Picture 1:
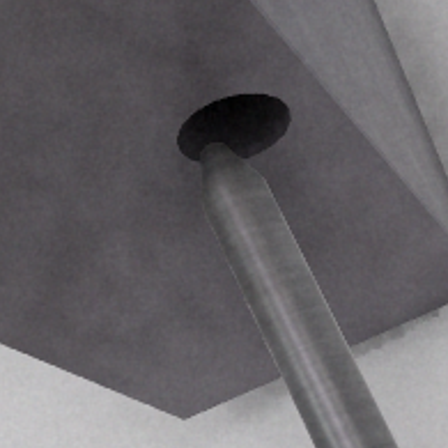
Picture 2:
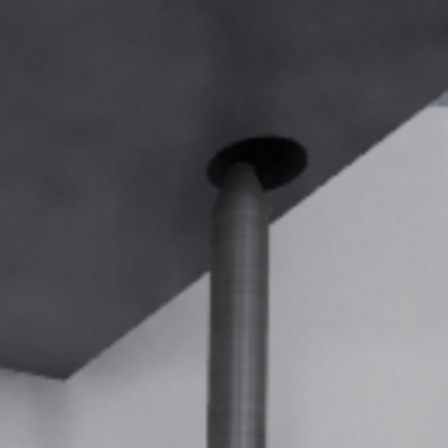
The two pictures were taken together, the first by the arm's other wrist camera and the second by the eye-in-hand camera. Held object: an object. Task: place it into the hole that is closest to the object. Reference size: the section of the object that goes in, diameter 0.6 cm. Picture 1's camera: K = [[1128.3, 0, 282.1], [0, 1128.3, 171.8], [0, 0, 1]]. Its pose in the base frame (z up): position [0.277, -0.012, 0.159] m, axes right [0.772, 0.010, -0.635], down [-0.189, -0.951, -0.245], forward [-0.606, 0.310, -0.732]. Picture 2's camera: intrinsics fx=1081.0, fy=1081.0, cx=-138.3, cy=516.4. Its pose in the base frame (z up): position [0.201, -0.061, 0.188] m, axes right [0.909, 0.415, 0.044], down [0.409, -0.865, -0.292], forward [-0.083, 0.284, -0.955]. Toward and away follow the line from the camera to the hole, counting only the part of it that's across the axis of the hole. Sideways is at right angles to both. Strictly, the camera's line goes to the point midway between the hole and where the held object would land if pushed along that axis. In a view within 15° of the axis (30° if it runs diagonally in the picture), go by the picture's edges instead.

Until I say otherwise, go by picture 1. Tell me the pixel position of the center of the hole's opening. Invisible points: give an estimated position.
(234, 129)

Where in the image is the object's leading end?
(210, 146)

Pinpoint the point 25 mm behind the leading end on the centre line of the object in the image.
(336, 404)

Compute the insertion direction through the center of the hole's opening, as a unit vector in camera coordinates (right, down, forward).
[-0.27, -0.82, 0.51]

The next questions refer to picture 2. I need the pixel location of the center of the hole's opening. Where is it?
(256, 166)

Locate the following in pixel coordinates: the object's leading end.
(241, 164)

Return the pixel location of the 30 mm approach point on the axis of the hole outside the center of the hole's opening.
(269, 422)

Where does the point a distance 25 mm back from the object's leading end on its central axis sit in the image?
(237, 394)

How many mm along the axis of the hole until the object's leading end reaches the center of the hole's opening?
1 mm

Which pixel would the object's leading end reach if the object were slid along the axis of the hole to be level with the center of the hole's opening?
(240, 158)

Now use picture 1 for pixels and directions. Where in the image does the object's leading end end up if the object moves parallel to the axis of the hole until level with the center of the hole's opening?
(208, 139)

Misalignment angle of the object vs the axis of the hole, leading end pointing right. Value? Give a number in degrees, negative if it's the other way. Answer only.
-8.8

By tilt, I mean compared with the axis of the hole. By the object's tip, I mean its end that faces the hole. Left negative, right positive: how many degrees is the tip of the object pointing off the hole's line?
-8.8°

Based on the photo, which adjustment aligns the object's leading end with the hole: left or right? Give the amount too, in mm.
Right, 2 mm

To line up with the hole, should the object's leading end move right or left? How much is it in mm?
Right, 2 mm

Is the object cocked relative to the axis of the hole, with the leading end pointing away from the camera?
No

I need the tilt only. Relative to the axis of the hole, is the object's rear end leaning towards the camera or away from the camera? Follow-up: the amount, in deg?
Away, 9.8°
